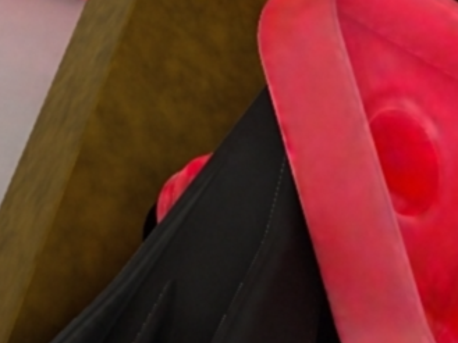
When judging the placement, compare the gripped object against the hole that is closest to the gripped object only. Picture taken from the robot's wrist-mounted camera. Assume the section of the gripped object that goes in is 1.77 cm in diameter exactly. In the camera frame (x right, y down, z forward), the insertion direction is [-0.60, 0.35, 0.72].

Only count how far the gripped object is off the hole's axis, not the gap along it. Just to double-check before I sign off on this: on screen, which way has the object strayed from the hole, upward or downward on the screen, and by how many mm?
Upward, 3.4 mm
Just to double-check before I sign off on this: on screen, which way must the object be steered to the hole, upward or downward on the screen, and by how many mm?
Downward, 3.4 mm
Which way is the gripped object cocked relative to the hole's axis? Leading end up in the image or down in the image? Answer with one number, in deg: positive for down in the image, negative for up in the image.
-4
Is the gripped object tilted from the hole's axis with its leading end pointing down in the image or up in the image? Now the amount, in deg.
Up, 4°
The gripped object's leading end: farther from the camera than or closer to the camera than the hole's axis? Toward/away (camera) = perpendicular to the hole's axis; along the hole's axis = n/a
Closer
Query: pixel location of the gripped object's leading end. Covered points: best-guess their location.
(192, 218)
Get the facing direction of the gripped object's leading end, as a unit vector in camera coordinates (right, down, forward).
[-0.61, 0.29, 0.73]
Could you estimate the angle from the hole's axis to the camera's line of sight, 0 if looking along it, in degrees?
36°
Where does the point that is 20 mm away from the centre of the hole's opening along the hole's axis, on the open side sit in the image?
(253, 218)
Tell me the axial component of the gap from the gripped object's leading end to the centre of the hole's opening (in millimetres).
18.0 mm
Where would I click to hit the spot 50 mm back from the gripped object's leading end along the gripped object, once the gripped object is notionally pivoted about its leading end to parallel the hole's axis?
(427, 127)
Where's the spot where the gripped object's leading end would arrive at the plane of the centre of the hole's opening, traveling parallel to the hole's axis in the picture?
(135, 240)
